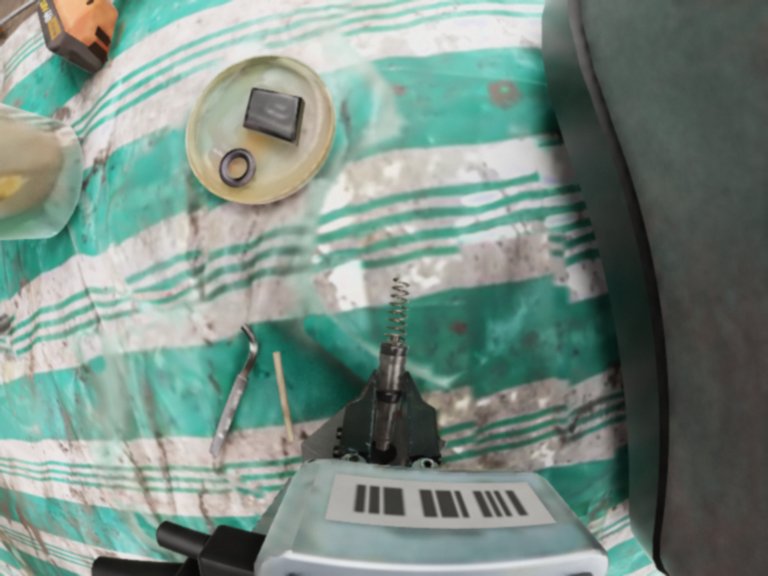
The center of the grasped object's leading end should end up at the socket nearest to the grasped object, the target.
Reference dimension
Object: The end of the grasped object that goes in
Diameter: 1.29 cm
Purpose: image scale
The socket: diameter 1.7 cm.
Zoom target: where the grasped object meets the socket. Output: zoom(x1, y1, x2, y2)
zoom(330, 360, 470, 500)
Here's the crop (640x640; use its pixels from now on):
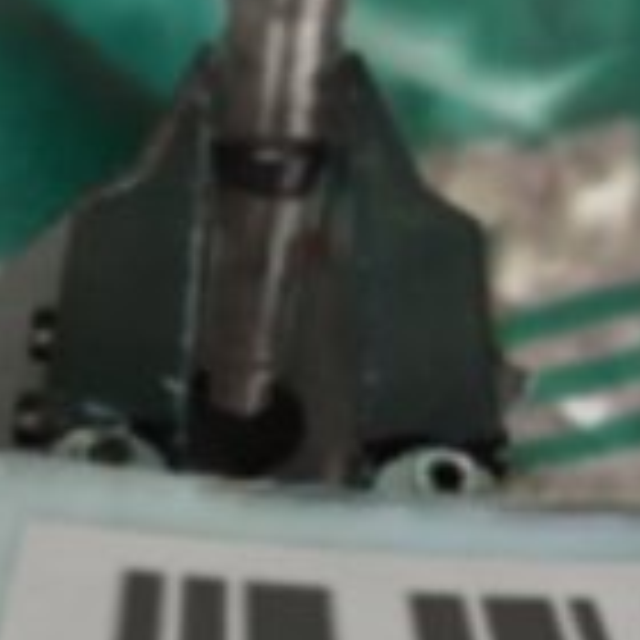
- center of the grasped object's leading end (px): (238,400)
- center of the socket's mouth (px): (232,419)
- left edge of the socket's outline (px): (159,408)
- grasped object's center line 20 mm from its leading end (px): (257,242)
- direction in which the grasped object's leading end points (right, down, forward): [-0.11, 0.99, 0.03]
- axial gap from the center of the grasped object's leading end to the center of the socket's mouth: 3.3 mm
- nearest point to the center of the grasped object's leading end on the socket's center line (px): (235,401)
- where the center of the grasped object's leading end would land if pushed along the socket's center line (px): (235,418)
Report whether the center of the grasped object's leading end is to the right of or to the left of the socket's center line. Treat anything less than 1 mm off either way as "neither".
neither
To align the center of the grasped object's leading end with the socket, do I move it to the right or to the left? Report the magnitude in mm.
left, 0.4 mm
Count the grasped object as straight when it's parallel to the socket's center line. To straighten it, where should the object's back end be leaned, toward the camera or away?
It should be leaned toward the camera.
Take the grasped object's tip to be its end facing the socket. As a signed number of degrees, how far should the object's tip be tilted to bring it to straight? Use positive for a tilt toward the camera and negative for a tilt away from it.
-23.5°
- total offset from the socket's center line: 0.4 mm
